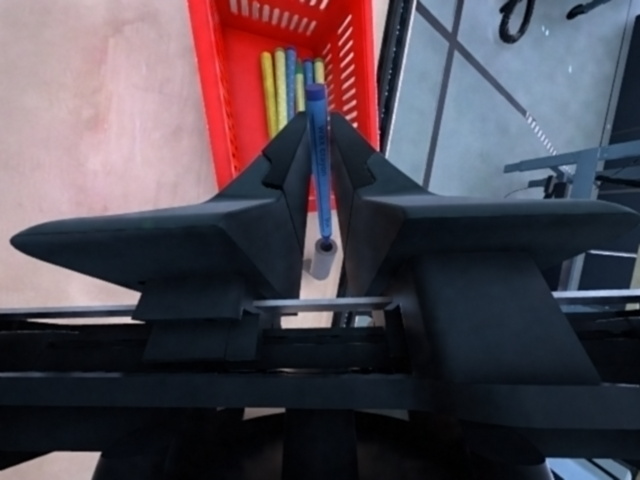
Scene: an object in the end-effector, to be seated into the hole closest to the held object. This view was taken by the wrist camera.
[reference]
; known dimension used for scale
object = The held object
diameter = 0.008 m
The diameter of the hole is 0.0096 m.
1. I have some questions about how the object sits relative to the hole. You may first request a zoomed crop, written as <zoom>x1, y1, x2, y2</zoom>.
<zoom>270, 190, 370, 290</zoom>
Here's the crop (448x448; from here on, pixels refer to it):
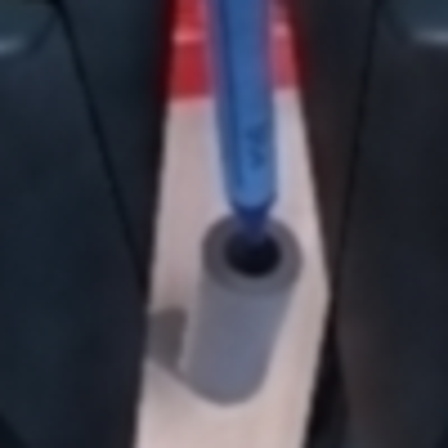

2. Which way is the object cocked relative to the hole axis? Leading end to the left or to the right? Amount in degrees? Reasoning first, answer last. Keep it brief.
Leading end at (255,240)
30 mm back along its center line: (244,107)
If it were straight, that would be at (287,110)
The difference has a component of 42.4 px to the left
At about 7.7 px/mm, that's 42.4 / 7.7 = 5.5 mm
Its rear end leans asin(5.5 / 30) = 11° that way, so its leading end points to the right
So: 11° right

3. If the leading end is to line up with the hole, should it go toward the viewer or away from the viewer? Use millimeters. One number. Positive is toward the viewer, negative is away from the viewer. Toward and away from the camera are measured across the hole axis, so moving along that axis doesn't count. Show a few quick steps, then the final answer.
Leading end at (255,240), hole at (252,252)
Gap along the axis ≈ 2.8 mm
Pushed straight in, it lands at (252,250)
Its miss has a component of 2.0 px away from the viewer
Scale that way ≈ 5.17 px/mm
Offset = 2.0 / 5.17 = 0.4 mm
So: 0.4

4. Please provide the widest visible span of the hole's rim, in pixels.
60

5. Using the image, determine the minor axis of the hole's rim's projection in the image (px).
49

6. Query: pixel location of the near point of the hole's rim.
(246,277)

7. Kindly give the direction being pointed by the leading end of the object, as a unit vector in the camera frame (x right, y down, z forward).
[0.07, 0.59, 0.80]
